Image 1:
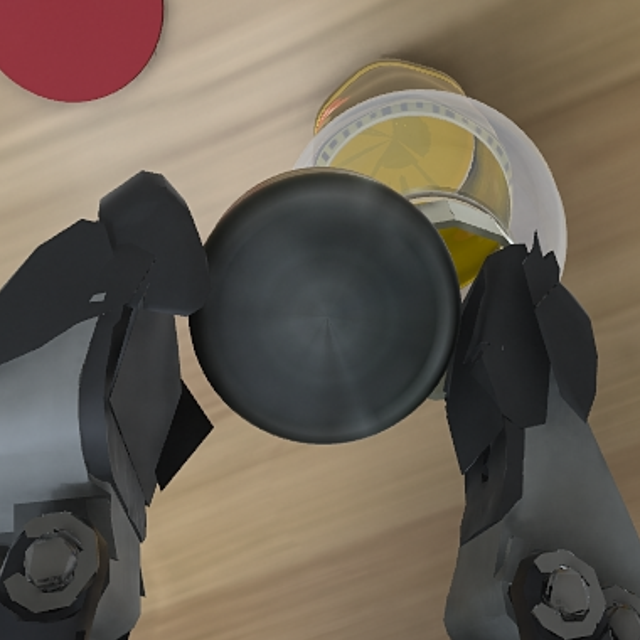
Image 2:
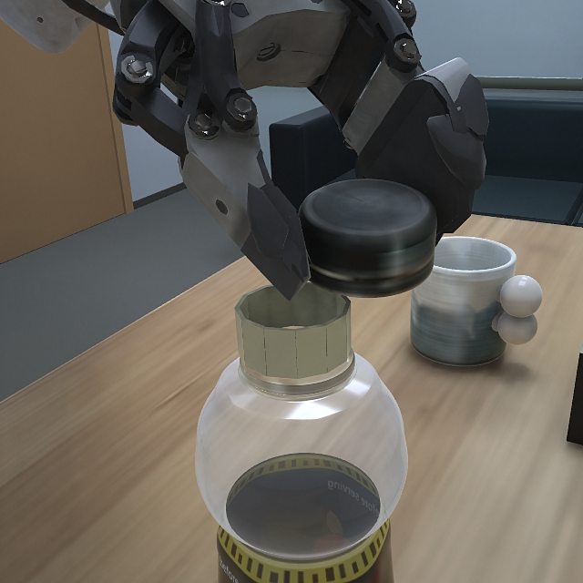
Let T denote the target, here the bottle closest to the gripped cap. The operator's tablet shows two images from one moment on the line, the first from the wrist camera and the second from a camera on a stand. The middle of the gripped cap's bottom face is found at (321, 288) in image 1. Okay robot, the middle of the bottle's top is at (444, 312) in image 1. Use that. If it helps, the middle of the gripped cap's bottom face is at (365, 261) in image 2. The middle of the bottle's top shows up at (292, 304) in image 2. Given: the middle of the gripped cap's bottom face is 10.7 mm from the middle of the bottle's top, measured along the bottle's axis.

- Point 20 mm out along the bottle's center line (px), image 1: (457, 359)
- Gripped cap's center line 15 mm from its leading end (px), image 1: (325, 308)
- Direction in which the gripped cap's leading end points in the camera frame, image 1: [-0.05, -0.09, 1.00]
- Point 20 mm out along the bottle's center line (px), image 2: (290, 243)
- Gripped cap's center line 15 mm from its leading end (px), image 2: (366, 217)
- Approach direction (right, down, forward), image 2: [0.04, 0.91, 0.41]
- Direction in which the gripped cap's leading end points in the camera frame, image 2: [0.04, 0.83, 0.56]
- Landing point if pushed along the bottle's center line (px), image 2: (365, 292)
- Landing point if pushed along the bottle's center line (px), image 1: (324, 268)
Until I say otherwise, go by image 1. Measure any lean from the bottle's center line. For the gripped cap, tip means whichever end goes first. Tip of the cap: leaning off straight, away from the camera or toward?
Away
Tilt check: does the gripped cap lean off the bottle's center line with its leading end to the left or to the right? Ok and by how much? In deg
Left, 6.3°
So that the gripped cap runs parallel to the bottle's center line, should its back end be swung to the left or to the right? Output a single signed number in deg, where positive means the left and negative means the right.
6.3
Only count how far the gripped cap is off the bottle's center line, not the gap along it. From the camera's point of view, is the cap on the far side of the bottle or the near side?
The near side
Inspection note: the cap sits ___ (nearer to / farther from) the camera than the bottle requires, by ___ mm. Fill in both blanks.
Nearer to, 10.3 mm
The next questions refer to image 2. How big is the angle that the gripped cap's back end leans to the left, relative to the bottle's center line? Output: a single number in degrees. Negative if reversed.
-0.8
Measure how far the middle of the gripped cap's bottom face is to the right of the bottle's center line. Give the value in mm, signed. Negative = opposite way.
22.5
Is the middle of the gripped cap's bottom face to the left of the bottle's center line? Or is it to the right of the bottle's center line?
Right
